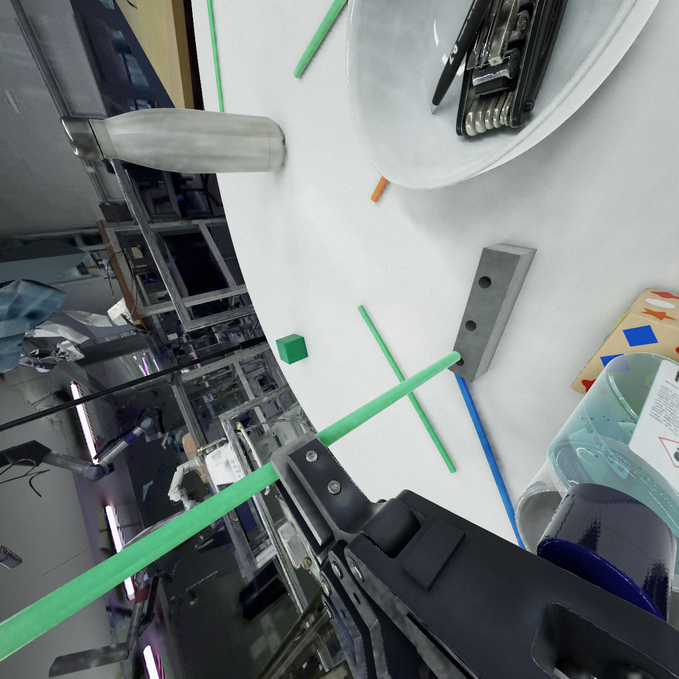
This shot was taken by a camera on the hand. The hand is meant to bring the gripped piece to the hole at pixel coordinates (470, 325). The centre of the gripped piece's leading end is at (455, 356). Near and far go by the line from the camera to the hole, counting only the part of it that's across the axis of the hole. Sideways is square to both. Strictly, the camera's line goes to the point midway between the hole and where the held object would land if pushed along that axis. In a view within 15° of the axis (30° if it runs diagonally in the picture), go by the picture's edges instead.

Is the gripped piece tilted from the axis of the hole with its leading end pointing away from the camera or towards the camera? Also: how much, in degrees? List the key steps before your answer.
If it were straight, the gripped piece would be seen about 39° from end-on
It's seen about 34° from end-on
Its tail end leans 39 - 34 = 5° towards the camera, so its leading end points away from the camera
=> away, 5°
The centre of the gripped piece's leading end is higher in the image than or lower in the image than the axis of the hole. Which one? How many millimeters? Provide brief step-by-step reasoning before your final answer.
Leading end at (455, 356), hole at (470, 325)
Gap along the axis ≈ 33.9 mm
Pushed straight in, it lands at (478, 341)
Its miss has a component of 17.7 px down in the image
Scale that way ≈ 1.22 px/mm
Offset = 17.7 / 1.22 = 14.5 mm
=> lower, 14.5 mm
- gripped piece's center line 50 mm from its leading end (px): (418, 379)
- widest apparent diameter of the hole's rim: 12 px
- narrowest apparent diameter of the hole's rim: 10 px
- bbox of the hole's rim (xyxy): [465, 320, 476, 331]
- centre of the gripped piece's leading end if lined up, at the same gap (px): (447, 338)
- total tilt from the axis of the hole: 5°
